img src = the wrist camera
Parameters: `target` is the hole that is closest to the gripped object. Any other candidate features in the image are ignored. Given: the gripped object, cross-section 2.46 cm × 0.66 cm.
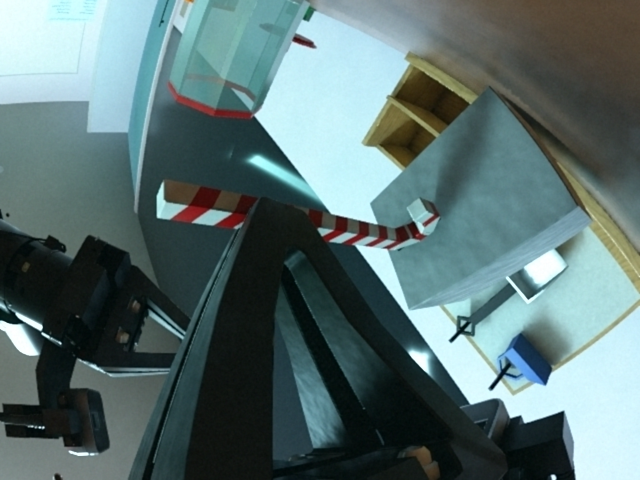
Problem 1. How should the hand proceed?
Tilt the gripped object's tail end 3.8° toward the bottom of the picture and 8.5° further from the camera, pivoting on its leading end. Roll it 2.5° clockwise, as seen from its tail end. Move the gripped object 9.3 mm further from the camera. Then push it straight in.
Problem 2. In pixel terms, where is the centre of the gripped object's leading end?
(423, 230)
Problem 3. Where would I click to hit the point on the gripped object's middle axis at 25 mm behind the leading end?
(388, 221)
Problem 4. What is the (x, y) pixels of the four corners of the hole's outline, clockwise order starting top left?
(391, 233), (432, 200), (441, 219), (398, 251)
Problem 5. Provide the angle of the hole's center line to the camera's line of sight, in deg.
39.4
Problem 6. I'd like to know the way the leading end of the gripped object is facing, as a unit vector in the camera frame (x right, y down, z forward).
[0.73, 0.10, 0.67]
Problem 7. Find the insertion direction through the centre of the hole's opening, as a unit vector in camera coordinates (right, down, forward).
[0.83, 0.05, 0.55]
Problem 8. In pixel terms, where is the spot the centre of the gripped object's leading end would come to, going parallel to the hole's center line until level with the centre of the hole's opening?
(431, 231)
